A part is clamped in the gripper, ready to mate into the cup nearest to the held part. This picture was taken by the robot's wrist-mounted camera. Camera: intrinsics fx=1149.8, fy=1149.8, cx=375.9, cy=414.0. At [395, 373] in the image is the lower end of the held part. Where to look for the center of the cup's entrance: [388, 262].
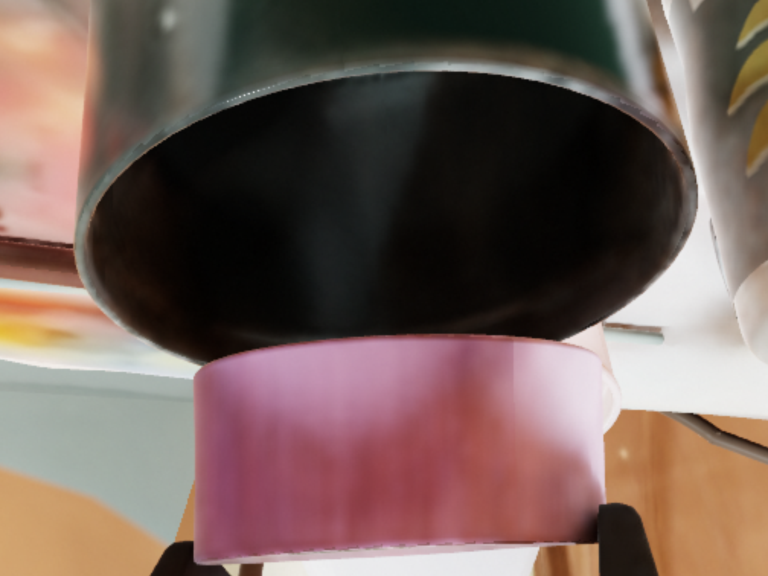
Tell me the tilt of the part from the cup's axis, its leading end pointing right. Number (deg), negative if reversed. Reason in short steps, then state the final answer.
Leading end at [395, 373]
10 mm back along its center line: [399, 468]
If it were straight, that would be at [404, 462]
The difference has a component of 5.3 px left
At about 9.73 px/mm, that's 5.3 / 9.73 = 0.5 mm
Its back end leans asin(0.5 / 10) = 3° that way, so its leading end points right
So: 3
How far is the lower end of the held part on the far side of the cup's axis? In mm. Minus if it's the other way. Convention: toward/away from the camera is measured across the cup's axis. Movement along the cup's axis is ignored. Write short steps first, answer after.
Leading end at [395, 373], cup at [388, 262]
Gap along the axis ≈ 11.8 mm
Pushed straight in, it lands at [385, 274]
Its miss has a component of 11.5 px away from the camera
Scale that way ≈ 4.51 px/mm
Offset = 11.5 / 4.51 = 2.5 mm
So: 2.5
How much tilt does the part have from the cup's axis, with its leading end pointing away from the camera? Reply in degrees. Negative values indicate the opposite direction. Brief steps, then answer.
If it were straight, the part would be seen about 66° from end-on
It's seen about 80° from end-on
Its back end leans 80 - 66 = 14° away from the camera, so its leading end points toward the camera
So: -14
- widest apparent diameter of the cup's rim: 602 px
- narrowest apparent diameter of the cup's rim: 303 px
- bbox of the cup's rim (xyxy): [86, 72, 687, 381]
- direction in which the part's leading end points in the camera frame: [-0.04, -0.99, 0.14]
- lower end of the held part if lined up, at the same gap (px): [398, 363]
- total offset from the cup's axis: 2.6 mm
